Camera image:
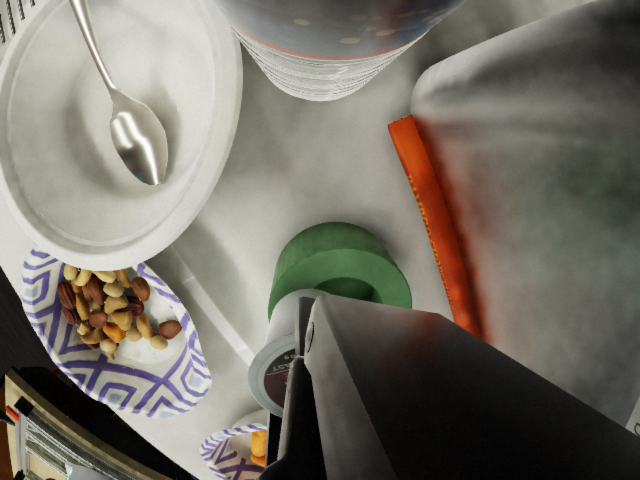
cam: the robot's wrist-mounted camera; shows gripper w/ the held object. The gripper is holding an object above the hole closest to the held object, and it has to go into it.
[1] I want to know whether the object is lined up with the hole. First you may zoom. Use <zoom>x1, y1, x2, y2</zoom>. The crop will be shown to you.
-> <zoom>180, 180, 410, 410</zoom>
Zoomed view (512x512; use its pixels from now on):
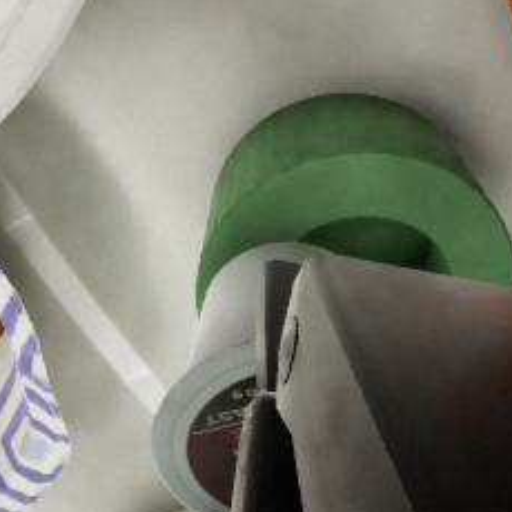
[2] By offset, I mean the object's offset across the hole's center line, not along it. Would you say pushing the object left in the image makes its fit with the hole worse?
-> Yes
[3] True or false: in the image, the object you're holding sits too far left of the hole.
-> True
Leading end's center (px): (285, 310)
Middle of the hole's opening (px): (359, 303)
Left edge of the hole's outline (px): (262, 314)
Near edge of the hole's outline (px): (352, 216)
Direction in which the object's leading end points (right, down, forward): [-0.09, -0.33, 0.94]
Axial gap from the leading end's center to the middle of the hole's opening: 0.8 mm
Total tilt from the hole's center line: 2 degrees
